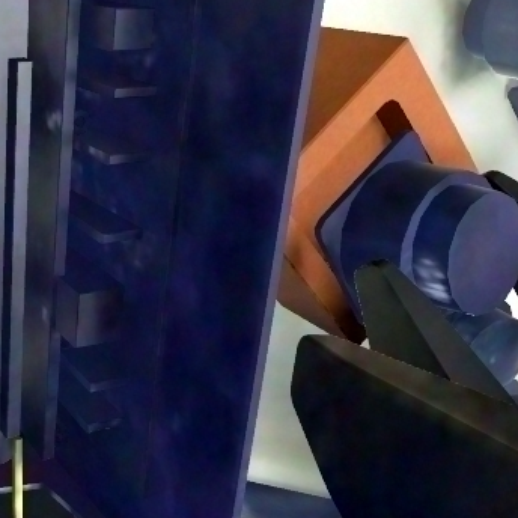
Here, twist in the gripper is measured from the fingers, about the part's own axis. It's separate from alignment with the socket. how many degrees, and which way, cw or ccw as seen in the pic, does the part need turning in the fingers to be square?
11° cw
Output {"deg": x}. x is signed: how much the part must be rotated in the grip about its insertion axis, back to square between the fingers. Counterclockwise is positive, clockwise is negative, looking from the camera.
{"deg": -11}
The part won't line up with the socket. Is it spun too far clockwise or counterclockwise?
It's spun 8° too far clockwise.
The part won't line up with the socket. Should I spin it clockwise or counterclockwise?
Spin it 8° counterclockwise.
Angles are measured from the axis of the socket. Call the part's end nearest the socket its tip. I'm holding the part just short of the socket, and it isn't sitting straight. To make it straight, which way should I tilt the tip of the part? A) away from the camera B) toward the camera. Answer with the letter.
A
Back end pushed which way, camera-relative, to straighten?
Toward the camera.
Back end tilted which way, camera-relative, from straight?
Away from the camera.
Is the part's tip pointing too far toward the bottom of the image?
Yes
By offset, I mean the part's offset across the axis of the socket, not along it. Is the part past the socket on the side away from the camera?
Yes
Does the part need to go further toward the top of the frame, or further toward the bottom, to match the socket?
Further toward the top
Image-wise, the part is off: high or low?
Low
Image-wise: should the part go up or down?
Up
